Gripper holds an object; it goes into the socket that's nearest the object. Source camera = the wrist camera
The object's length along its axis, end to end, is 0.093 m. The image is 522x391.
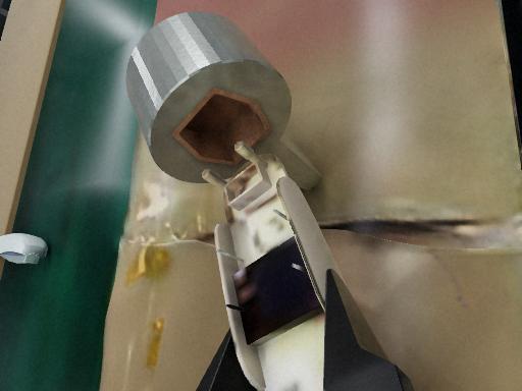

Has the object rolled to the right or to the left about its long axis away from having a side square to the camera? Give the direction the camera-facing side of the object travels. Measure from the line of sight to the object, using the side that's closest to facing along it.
Left
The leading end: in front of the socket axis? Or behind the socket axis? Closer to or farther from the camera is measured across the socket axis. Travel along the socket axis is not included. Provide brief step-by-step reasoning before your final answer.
Leading end at (245, 165), socket at (226, 132)
Gap along the axis ≈ 13.4 mm
Pushed straight in, it lands at (232, 143)
Its miss has a component of 12.6 px away from the viewer
Scale that way ≈ 1.68 px/mm
Offset = 12.6 / 1.68 = 7.5 mm
Answer: Behind
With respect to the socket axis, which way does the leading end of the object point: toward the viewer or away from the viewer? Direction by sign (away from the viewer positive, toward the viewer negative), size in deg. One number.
11
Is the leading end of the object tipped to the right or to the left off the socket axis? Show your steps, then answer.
Leading end at (245, 165)
50 mm back along its center line: (281, 276)
If it were straight, that would be at (310, 273)
The difference has a component of 25.9 px to the left
At about 3.26 px/mm, that's 25.9 / 3.26 = 7.9 mm
Its back end leans asin(7.9 / 50) = 9° that way, so its leading end points to the right
Answer: Right
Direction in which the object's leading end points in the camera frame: [-0.24, -0.72, 0.65]
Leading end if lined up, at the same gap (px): (239, 154)
